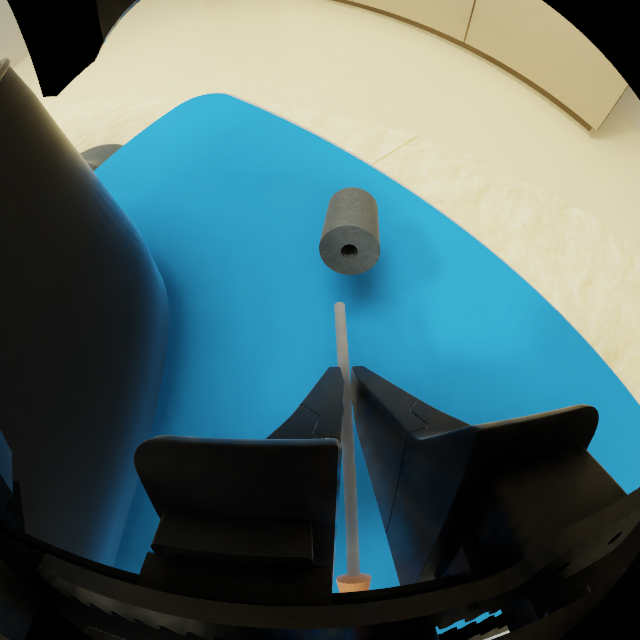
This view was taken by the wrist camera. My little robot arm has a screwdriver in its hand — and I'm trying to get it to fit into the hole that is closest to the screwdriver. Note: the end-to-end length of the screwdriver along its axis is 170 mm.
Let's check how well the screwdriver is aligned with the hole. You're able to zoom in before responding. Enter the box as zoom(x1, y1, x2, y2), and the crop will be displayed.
zoom(230, 220, 400, 390)
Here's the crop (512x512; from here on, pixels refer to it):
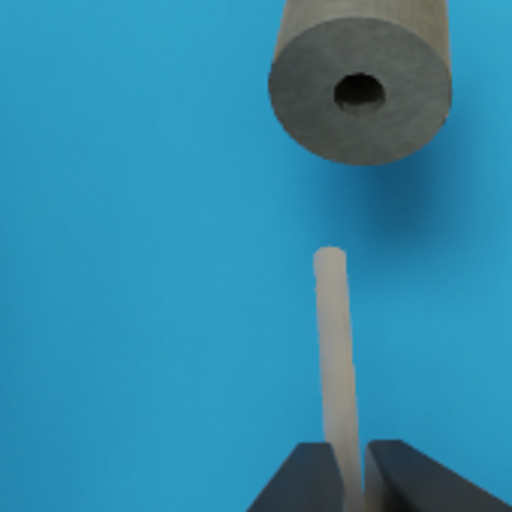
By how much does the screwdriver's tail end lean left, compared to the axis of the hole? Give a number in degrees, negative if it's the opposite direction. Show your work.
Leading end at (329, 252)
30 mm back along its center line: (343, 468)
If it were straight, that would be at (308, 435)
The difference has a component of 39.6 px right
At about 8.52 px/mm, that's 39.6 / 8.52 = 4.6 mm
Its tail end leans asin(4.6 / 30) = 9° that way, so its leading end points left
So: -9
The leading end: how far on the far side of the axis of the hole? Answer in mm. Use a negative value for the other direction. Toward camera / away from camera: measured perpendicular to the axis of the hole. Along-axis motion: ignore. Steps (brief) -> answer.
Leading end at (329, 252), hole at (359, 95)
Gap along the axis ≈ 25.3 mm
Pushed straight in, it lands at (341, 138)
Its miss has a component of 45.1 px to the far side
Scale that way ≈ 5.36 px/mm
Offset = 45.1 / 5.36 = 8.4 mm
So: 8.4
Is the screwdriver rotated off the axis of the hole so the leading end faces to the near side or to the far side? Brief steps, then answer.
If it were straight, the screwdriver would be seen about 44° from end-on
It's seen about 61° from end-on
Its tail end leans 61 - 44 = 17° to the far side, so its leading end points to the near side
So: near side
